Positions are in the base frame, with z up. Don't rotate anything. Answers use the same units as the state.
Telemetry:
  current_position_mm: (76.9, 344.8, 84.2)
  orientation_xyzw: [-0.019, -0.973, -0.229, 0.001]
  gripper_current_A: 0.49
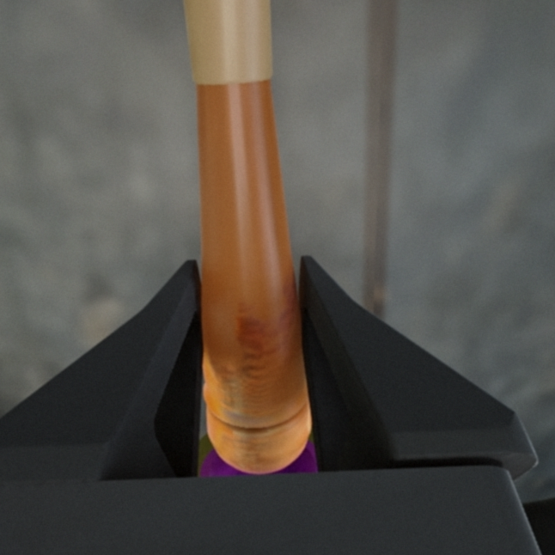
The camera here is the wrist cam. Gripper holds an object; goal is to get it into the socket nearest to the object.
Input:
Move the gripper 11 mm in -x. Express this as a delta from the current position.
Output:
(-11.0, 0.0, 0.0)
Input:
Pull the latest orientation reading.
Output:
[-0.019, -0.973, -0.229, 0.001]
